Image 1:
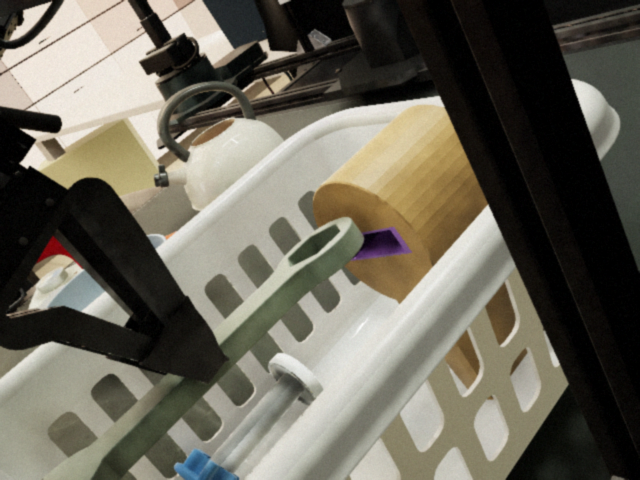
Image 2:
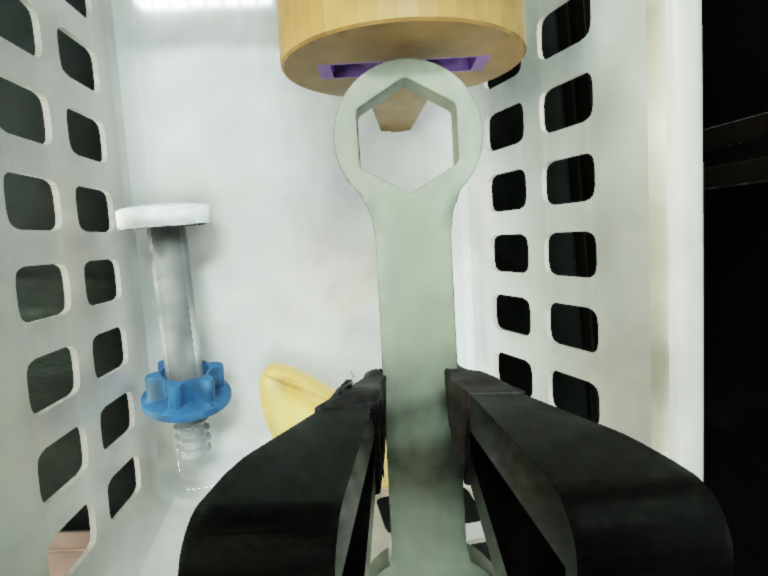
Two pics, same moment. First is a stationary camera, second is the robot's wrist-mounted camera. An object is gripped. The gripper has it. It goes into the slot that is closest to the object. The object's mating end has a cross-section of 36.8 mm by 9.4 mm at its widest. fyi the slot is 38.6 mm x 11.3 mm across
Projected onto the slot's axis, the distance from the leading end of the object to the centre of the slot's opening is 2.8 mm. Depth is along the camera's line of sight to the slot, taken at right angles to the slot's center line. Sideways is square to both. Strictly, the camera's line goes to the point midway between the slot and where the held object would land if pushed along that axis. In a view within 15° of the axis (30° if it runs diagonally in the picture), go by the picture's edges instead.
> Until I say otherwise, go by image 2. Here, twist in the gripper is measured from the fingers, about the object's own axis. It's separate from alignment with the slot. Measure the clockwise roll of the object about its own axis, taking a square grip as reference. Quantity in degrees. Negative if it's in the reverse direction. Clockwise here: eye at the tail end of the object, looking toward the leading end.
0

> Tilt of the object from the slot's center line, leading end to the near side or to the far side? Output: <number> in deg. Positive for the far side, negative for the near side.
0

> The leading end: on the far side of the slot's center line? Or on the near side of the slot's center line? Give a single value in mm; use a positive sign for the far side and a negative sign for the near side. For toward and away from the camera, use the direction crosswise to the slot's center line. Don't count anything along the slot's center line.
-12.6

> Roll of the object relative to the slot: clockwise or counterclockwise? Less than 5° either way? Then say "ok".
ok

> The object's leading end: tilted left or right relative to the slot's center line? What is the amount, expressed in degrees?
0°

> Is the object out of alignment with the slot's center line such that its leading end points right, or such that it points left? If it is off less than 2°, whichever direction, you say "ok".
ok
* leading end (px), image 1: (349, 225)
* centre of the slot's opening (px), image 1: (370, 245)
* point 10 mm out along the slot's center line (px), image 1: (355, 260)
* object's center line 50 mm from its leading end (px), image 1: (266, 305)
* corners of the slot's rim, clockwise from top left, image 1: (339, 239), (390, 229), (405, 251), (353, 258)
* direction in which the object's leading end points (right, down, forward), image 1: [0.65, -0.62, 0.44]
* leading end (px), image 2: (403, 63)
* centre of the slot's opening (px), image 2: (402, 67)
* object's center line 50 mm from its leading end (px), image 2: (412, 263)
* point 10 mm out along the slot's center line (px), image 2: (404, 105)
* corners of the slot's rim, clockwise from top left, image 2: (329, 65), (477, 57), (470, 70), (333, 77)
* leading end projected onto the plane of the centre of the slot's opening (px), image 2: (403, 52)
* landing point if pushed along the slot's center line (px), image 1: (353, 221)

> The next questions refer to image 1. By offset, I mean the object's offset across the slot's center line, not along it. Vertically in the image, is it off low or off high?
High
